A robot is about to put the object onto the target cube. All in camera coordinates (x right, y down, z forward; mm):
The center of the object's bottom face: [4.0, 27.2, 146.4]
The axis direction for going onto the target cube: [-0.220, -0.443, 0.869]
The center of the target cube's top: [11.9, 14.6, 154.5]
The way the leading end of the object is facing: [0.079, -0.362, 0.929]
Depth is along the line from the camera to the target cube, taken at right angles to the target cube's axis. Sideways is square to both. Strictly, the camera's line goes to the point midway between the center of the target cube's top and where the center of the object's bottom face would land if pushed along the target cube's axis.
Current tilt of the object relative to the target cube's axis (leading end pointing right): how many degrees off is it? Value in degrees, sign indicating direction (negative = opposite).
14
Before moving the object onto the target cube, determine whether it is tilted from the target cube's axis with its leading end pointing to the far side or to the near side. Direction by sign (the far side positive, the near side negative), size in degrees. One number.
12
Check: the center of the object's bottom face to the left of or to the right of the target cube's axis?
Left
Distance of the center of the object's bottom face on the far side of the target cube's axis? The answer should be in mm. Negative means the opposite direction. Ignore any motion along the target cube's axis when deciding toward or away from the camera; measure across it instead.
3
